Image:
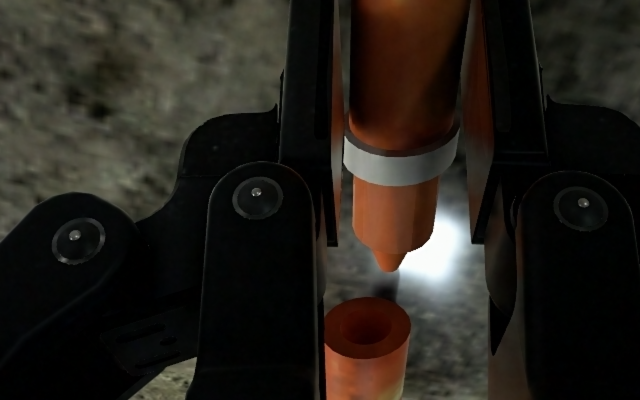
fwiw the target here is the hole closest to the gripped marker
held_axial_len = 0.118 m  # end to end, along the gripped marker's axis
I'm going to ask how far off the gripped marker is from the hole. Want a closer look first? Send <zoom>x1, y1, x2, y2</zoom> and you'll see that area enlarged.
<zoom>260, 130, 520, 390</zoom>
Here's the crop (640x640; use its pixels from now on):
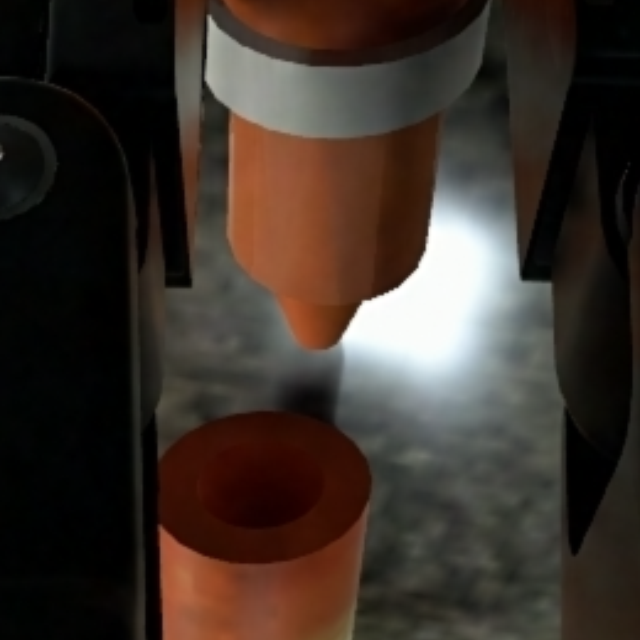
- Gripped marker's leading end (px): [318, 332]
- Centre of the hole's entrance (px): [261, 484]
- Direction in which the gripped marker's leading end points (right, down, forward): [0.02, 0.73, 0.68]
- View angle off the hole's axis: 45 degrees
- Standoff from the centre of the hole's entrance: 15.2 mm
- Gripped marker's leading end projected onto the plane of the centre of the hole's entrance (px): [307, 465]
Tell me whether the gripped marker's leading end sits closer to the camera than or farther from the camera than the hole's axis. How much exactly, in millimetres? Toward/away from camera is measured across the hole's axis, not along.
Farther, 2.8 mm
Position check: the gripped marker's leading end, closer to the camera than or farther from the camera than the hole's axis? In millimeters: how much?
Farther, 2.8 mm
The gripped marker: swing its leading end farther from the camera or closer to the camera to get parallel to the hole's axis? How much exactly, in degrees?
Closer, 8 degrees
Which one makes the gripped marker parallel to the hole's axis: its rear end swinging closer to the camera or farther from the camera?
Farther
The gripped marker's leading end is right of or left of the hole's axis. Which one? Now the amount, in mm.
Right, 3.9 mm
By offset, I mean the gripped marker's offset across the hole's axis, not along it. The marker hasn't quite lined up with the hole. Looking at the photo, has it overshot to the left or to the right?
It has overshot to the right.
